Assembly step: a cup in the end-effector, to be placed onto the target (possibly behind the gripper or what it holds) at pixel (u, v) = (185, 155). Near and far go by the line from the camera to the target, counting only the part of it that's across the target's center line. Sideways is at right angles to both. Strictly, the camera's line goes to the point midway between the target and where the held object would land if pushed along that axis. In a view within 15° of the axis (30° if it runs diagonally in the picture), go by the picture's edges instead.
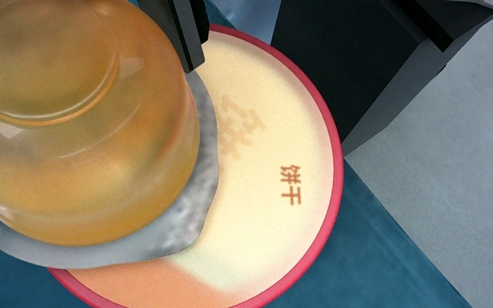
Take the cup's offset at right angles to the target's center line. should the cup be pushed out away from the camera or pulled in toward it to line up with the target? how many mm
pulled in toward the camera, 12.3 mm

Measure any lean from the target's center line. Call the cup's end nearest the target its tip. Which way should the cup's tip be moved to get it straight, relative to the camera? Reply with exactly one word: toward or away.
toward

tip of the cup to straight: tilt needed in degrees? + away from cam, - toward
-2°

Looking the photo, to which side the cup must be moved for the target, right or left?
Right

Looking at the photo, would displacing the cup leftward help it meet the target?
No
